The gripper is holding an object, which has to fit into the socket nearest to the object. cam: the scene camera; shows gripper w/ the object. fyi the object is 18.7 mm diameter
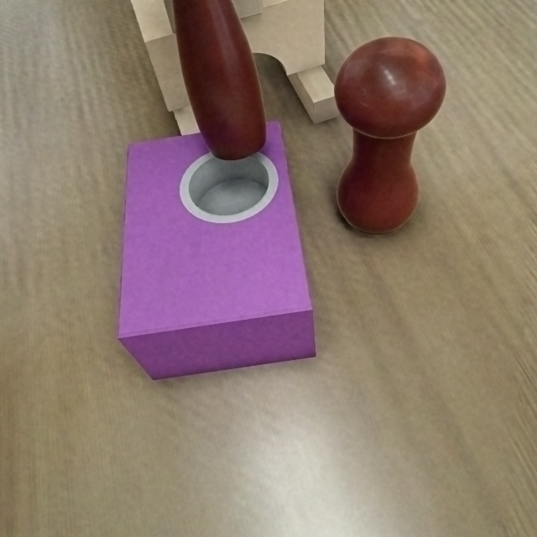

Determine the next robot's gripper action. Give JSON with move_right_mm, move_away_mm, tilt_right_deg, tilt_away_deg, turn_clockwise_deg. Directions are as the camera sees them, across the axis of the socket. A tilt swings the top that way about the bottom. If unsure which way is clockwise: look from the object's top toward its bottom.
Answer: {"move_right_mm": -5.1, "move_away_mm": -9.5, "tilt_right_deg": 2, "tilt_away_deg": -11, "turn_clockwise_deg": 0}
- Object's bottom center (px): [238, 144]
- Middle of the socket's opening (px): [228, 183]
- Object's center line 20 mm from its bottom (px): [221, 77]
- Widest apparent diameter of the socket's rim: 81 px
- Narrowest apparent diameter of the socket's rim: 61 px
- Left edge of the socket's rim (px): [188, 192]
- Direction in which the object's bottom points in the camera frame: [0.18, 0.67, 0.72]
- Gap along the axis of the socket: 4 mm
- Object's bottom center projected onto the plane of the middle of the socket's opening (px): [240, 155]
